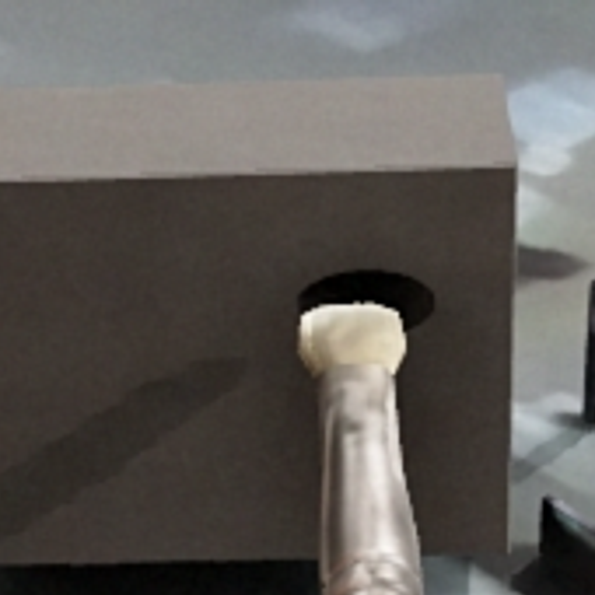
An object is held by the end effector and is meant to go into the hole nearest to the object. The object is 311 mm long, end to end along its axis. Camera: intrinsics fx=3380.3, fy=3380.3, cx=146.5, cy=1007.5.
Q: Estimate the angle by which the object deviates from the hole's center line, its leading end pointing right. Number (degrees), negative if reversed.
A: 0
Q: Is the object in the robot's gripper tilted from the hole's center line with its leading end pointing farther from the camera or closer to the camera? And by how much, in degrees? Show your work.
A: If it were straight, the object would be seen about 22° from end-on
It's seen about 40° from end-on
Its back end leans 40 - 22 = 18° farther from the camera, so its leading end points closer to the camera
Answer: Closer, 18°
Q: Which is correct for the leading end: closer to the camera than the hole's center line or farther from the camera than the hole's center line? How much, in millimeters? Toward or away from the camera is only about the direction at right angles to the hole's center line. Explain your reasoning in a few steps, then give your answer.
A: Leading end at (349, 306), hole at (365, 304)
Gap along the axis ≈ 4.5 mm
Pushed straight in, it lands at (348, 287)
Its miss has a component of 17.9 px closer to the camera
Scale that way ≈ 10.12 px/mm
Offset = 17.9 / 10.12 = 1.8 mm
Answer: Closer, 1.8 mm
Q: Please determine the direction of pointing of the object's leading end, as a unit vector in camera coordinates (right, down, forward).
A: [-0.01, -0.78, 0.63]
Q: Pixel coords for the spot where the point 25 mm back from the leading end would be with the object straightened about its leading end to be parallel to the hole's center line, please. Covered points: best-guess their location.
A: (356, 417)
